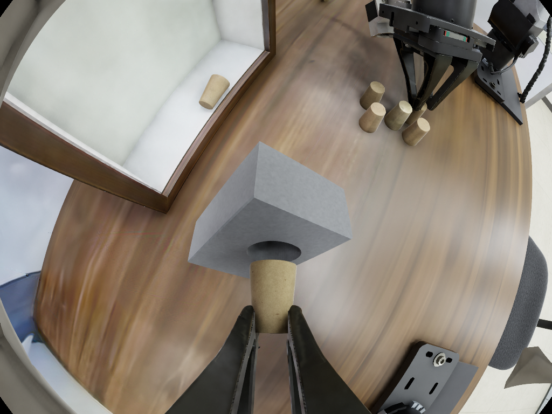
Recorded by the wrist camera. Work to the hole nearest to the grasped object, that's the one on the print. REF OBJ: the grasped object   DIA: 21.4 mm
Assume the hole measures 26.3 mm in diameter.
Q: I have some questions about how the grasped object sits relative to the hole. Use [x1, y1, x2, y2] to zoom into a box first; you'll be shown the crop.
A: [230, 210, 390, 370]
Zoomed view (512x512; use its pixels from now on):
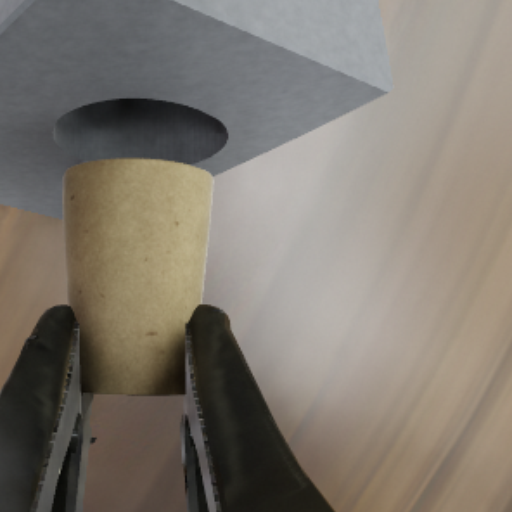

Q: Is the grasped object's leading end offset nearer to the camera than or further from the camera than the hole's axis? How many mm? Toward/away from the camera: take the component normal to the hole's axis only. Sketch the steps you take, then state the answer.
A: Leading end at [137, 178], hole at [140, 138]
Gap along the axis ≈ 7.7 mm
Pushed straight in, it lands at [139, 129]
Its miss has a component of 8.5 px nearer to the camera
Scale that way ≈ 2.76 px/mm
Offset = 8.5 / 2.76 = 3.1 mm
Final answer: Nearer, 3.1 mm

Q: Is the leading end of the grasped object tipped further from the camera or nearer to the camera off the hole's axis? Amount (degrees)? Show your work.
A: If it were straight, the grasped object would be seen about 69° from end-on
It's seen about 75° from end-on
Its rear end leans 75 - 69 = 6° further from the camera, so its leading end points nearer to the camera
Final answer: Nearer, 6°

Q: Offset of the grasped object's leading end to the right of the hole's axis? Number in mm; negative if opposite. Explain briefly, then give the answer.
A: Leading end at [137, 178], hole at [140, 138]
Gap along the axis ≈ 7.7 mm
Pushed straight in, it lands at [139, 129]
Its miss has a component of 1.2 px to the left
Scale that way ≈ 6.75 px/mm
Offset = 1.2 / 6.75 = 0.2 mm
Final answer: -0.2
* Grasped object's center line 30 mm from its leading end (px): [132, 390]
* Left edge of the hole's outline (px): [52, 135]
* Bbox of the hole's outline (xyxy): [53, 98, 227, 170]
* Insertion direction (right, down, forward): [0.02, -0.81, 0.58]
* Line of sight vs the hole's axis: 66°
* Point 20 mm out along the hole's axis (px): [136, 267]
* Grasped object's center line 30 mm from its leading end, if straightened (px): [132, 390]
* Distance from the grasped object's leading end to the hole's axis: 3.1 mm
